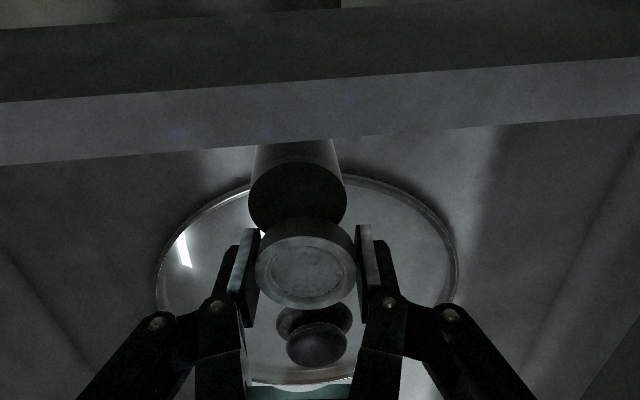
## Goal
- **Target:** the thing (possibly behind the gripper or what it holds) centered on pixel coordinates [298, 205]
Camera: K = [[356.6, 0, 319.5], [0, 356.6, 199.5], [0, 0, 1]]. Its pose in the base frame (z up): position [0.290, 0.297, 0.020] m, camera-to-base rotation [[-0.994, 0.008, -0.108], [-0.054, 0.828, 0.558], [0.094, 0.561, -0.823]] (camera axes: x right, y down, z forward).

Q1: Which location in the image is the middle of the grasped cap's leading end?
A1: (307, 254)
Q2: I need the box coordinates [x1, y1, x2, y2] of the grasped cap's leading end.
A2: [259, 216, 354, 286]
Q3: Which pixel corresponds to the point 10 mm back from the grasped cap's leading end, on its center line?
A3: (306, 271)
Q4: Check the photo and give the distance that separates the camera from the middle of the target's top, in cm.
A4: 14.6 cm
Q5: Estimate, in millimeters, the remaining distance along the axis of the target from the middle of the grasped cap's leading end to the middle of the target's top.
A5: 7.9 mm
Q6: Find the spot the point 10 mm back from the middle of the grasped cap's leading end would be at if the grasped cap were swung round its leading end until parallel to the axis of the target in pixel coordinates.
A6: (308, 271)
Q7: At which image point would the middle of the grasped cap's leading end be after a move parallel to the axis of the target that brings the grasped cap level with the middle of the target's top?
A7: (306, 241)
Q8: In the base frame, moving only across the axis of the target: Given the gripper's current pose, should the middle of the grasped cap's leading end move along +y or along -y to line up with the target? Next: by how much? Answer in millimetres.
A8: -y, 19.8 mm
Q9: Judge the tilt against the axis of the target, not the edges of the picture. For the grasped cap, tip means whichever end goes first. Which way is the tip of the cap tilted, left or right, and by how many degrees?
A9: Right, 6 degrees
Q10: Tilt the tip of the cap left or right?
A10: Left
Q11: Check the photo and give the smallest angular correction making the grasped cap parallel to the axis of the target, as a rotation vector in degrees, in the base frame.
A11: [1, -6, 0]
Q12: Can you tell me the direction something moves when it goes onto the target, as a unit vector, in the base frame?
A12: [0.00, 0.00, -1.00]
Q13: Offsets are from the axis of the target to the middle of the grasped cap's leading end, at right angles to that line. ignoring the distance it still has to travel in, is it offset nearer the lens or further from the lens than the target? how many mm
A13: further from the lens, 20.0 mm
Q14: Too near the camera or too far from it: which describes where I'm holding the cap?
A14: Too far from it.
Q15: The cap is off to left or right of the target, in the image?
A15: Right
